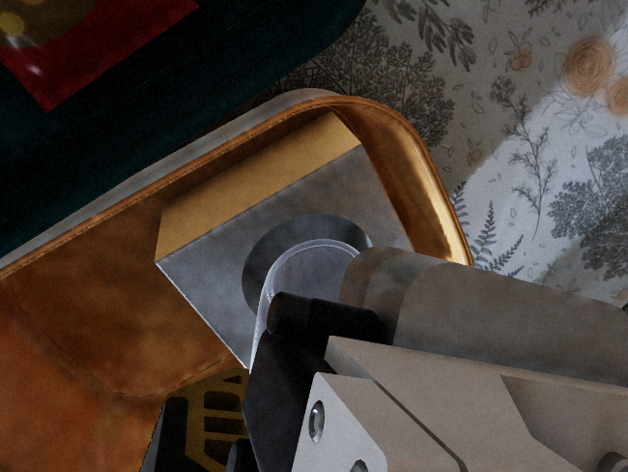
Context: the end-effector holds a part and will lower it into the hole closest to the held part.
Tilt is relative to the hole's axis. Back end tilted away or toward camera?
away
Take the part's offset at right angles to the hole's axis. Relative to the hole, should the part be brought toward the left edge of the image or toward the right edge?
It should be brought toward the left edge.
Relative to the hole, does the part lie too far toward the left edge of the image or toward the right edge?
It lies too far toward the right edge.
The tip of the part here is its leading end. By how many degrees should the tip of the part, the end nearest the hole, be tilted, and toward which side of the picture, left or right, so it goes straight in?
4° to the left
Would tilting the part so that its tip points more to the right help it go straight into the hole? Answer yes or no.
no
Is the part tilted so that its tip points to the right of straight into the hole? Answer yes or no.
yes
